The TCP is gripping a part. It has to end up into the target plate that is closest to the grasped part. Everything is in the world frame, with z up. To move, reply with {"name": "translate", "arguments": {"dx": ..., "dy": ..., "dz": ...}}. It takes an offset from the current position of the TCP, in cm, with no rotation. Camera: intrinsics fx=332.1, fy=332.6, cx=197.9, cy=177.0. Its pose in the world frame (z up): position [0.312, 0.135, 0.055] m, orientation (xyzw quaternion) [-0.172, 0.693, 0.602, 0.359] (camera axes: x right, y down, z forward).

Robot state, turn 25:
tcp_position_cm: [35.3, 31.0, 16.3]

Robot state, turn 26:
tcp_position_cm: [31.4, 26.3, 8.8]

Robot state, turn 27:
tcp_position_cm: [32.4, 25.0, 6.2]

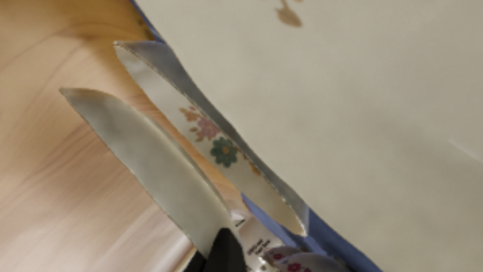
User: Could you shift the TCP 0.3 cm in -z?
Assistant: {"name": "translate", "arguments": {"dx": 0.0, "dy": 0.0, "dz": -0.3}}
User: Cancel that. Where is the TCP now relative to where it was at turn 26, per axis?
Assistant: [1.0, -1.3, -2.6]
